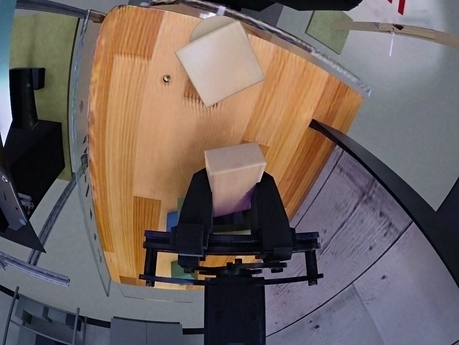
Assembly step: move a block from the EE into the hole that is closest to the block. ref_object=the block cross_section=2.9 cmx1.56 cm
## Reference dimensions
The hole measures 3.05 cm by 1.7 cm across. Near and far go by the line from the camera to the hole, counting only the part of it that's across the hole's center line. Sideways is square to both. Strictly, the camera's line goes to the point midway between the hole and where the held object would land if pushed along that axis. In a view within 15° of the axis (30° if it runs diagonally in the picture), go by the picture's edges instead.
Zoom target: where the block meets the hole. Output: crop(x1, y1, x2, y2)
crop(170, 150, 270, 250)
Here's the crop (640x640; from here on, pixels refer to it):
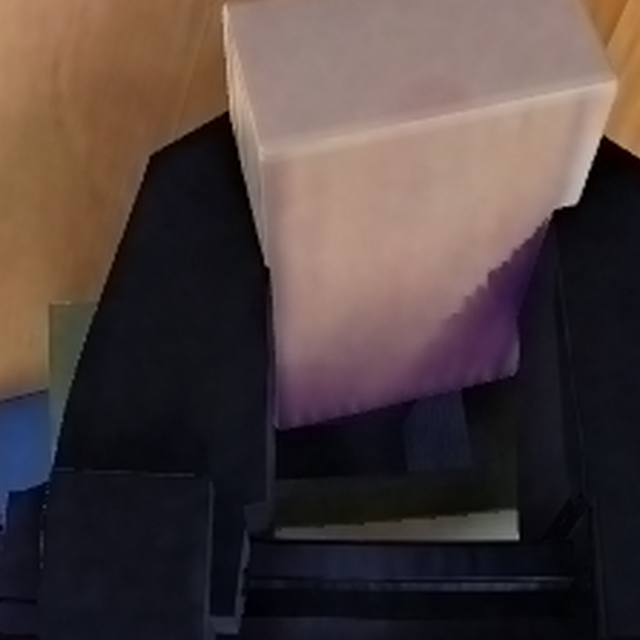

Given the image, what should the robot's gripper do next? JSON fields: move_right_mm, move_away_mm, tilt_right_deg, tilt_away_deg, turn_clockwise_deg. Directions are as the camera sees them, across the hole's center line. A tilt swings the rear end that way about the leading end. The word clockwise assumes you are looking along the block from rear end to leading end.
{"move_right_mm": -1.0, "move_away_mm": -6.5, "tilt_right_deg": 8, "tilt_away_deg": 1, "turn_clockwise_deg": 8}

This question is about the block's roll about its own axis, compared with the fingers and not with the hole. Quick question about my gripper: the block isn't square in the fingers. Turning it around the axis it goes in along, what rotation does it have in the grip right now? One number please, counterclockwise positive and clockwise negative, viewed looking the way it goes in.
15.1°

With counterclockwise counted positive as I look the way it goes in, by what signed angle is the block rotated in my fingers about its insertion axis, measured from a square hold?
15.1°

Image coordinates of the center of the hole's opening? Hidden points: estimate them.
[341, 408]

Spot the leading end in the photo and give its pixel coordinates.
[381, 347]

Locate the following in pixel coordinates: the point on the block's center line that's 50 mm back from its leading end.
[408, 111]

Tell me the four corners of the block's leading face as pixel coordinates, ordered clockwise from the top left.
[247, 316], [477, 265], [516, 378], [277, 434]

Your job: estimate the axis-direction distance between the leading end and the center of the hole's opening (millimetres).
7.1 mm

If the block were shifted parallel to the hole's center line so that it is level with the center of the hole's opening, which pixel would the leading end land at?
[371, 368]
